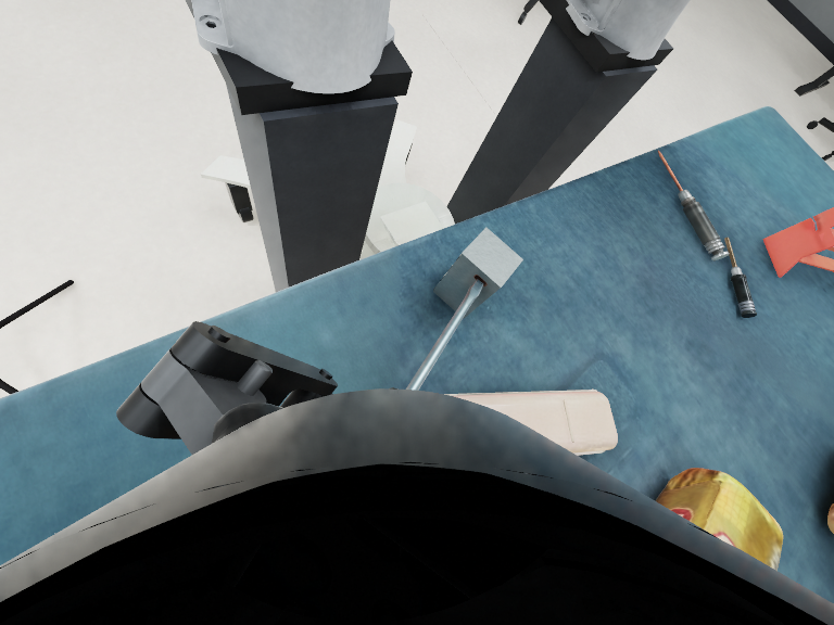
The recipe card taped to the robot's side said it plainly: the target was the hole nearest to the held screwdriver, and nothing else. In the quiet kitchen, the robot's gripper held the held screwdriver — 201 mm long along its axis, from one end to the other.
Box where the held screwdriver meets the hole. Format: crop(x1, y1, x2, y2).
crop(420, 210, 530, 320)
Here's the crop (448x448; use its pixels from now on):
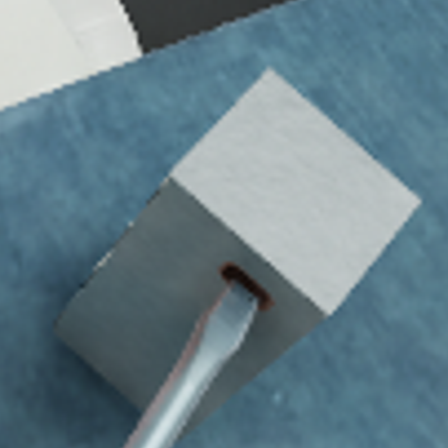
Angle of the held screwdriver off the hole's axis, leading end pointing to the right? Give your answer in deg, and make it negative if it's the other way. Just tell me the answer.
-6
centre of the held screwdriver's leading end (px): (245, 291)
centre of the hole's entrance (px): (246, 286)
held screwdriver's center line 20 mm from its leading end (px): (199, 366)
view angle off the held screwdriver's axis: 45 degrees
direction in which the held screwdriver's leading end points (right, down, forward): [0.48, -0.66, 0.57]
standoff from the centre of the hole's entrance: 0.7 mm
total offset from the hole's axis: 0.4 mm
